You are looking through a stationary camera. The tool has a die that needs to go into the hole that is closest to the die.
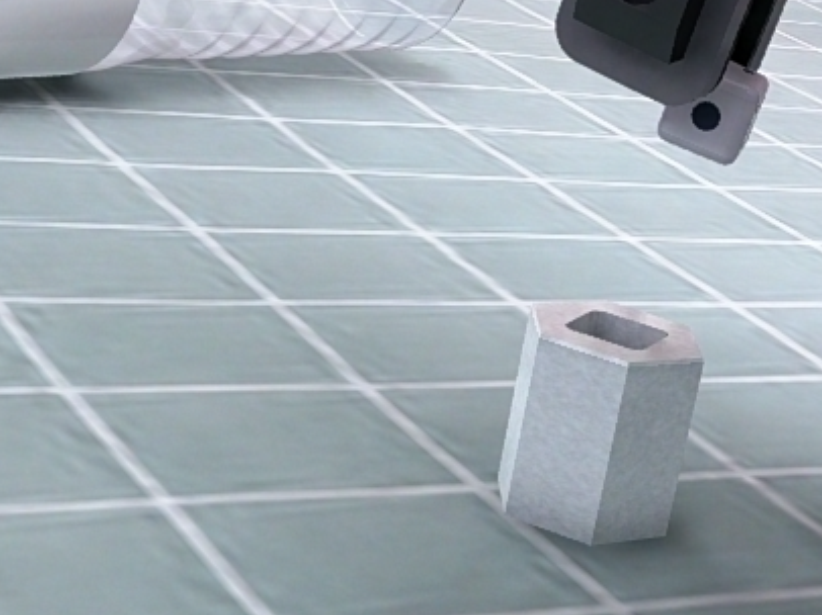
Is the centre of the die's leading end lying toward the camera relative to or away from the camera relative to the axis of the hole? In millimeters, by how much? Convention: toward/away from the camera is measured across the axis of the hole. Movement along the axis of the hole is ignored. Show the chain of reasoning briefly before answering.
Lower end at (698, 145), hole at (617, 329)
Gap along the axis ≈ 28.6 mm
Pushed straight in, it lands at (655, 344)
Its miss has a component of 6.7 px toward the camera
Scale that way ≈ 2.2 px/mm
Offset = 6.7 / 2.2 = 3.0 mm
Final answer: 3.0 mm toward

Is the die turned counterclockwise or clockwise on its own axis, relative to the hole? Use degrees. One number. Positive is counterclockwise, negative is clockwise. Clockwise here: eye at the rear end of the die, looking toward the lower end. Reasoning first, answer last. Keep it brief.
Across its lower end, its midline runs from (659, 129) to (737, 162)
Matched to the hole, that would run from (661, 128) to (734, 163)
So it's rolled about 12° counterclockwise
Final answer: 12

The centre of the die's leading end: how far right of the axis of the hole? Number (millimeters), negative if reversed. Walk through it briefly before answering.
Lower end at (698, 145), hole at (617, 329)
Gap along the axis ≈ 28.6 mm
Pushed straight in, it lands at (655, 344)
Its miss has a component of 40.7 px right
Scale that way ≈ 7.21 px/mm
Offset = 40.7 / 7.21 = 5.6 mm
Final answer: 5.6

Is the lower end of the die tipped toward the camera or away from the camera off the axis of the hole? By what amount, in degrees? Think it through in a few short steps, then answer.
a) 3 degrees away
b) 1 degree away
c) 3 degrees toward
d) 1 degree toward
Lower end at (698, 145)
10 mm back along its center line: (724, 77)
If it were straight, that would be at (713, 73)
The difference has a component of 0.8 px toward the camera
At about 1.45 px/mm, that's 0.8 / 1.45 = 0.6 mm
Its rear end leans asin(0.6 / 10) = 3° that way, so its lower end points away from the camera
Final answer: a
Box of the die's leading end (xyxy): [651, 120, 743, 172]
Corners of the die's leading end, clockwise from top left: (667, 120), (743, 152), (730, 172), (651, 138)
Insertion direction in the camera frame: [-0.20, 0.92, 0.35]
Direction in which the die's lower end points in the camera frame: [-0.34, 0.85, 0.40]
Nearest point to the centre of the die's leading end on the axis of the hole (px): (658, 132)
